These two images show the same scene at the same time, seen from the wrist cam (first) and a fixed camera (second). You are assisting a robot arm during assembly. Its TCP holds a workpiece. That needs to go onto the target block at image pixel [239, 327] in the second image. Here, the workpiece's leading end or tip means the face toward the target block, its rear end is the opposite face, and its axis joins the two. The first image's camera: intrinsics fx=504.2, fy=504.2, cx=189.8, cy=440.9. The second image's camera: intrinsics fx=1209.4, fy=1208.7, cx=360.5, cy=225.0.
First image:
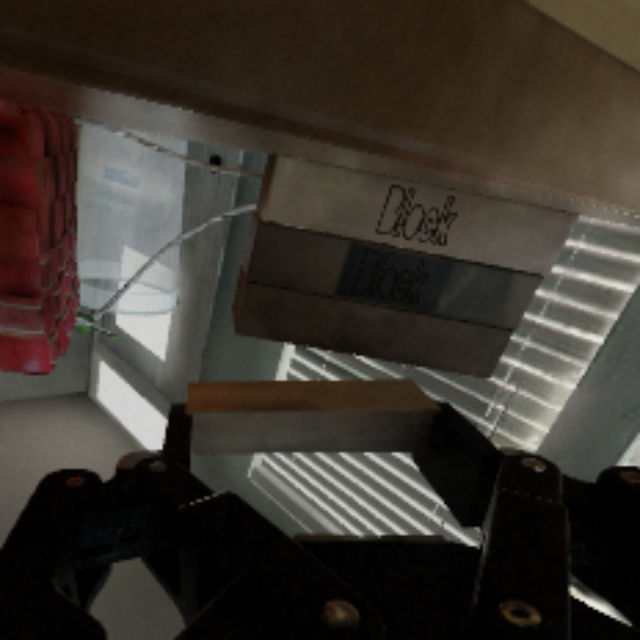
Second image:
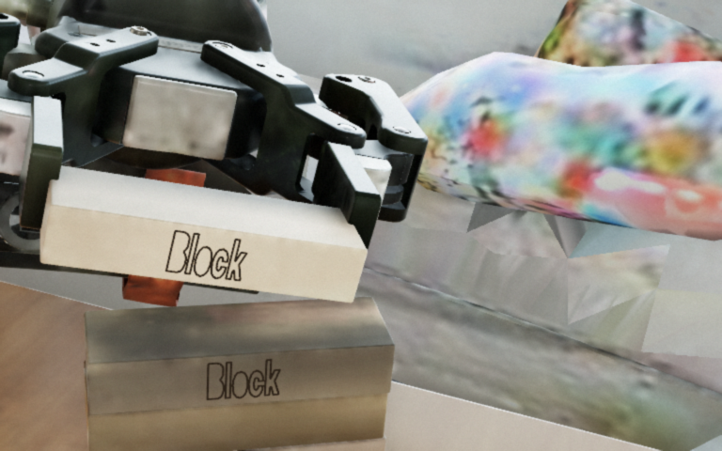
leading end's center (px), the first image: [305, 394]
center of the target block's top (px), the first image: [353, 343]
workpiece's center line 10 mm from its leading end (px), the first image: [302, 422]
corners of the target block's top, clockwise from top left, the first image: [230, 309], [454, 350], [491, 380], [233, 335]
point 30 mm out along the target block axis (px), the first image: [323, 428]
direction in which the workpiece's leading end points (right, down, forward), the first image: [-0.02, -0.88, -0.47]
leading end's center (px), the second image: [197, 261]
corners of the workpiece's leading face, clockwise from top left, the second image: [39, 218], [332, 259], [353, 304], [39, 264]
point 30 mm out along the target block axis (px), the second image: [243, 220]
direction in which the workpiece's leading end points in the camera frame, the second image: [-0.26, 0.89, 0.37]
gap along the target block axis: 17.6 mm
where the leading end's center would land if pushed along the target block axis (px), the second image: [195, 323]
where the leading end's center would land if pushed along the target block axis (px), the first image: [322, 340]
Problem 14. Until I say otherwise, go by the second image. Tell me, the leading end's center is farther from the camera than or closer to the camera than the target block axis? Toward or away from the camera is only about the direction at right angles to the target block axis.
farther
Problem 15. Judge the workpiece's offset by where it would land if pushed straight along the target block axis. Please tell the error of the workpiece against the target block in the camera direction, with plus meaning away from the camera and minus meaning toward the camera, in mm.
+1.7 mm
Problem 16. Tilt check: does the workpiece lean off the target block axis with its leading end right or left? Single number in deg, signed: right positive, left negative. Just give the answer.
-10.8
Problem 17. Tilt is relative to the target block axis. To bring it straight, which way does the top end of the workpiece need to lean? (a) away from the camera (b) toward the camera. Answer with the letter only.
b
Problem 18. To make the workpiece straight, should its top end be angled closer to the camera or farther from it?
It should be angled closer to the camera.
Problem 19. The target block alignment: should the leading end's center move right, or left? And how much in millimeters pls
10.8 mm right
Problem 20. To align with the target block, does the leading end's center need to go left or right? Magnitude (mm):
10.8 mm right
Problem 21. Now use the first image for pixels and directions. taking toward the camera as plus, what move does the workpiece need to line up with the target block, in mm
-6.3 mm
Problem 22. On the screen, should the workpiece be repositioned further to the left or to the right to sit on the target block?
It should be repositioned further to the right.
